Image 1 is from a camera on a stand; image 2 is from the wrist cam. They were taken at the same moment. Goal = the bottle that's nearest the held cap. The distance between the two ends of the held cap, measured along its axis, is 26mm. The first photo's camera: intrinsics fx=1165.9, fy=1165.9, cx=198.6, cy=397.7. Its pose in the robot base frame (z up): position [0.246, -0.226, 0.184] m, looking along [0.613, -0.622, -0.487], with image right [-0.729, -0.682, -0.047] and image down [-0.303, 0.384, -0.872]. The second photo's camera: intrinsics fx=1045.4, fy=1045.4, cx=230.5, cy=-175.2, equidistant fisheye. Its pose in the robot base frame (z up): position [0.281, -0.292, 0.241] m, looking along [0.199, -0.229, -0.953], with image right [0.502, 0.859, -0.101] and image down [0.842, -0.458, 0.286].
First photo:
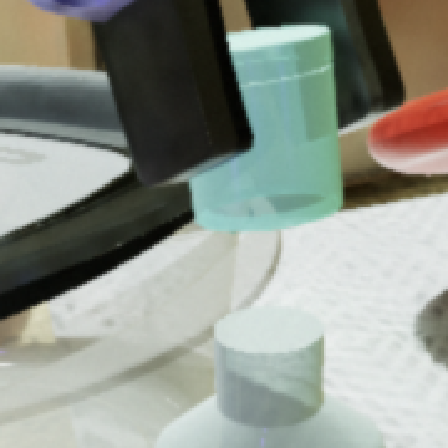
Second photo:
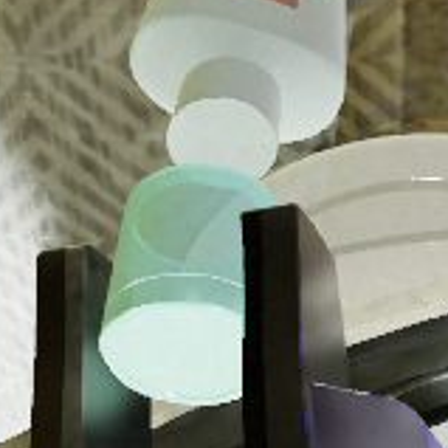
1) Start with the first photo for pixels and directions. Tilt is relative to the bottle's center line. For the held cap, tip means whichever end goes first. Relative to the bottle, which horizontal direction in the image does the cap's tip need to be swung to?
Left
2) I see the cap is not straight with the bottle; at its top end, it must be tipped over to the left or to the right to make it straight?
It must be tipped to the right.
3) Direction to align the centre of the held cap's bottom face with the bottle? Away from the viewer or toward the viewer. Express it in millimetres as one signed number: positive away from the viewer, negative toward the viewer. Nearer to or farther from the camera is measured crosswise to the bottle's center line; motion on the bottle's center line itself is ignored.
-0.1
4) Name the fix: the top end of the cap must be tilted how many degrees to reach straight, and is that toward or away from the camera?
6 degrees toward the camera
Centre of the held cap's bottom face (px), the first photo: (269, 212)
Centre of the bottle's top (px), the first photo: (268, 329)
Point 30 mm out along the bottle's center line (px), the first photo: (264, 144)
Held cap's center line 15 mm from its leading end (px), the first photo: (258, 112)
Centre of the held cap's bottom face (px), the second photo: (203, 217)
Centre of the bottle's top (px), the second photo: (221, 144)
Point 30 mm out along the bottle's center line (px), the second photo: (197, 266)
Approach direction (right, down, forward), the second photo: [0.10, -0.29, 0.95]
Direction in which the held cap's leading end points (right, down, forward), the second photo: [0.05, -0.40, 0.91]
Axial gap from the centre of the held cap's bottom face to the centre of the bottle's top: 19.4 mm
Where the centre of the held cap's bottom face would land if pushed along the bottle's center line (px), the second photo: (218, 143)
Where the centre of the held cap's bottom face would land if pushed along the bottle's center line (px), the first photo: (271, 328)
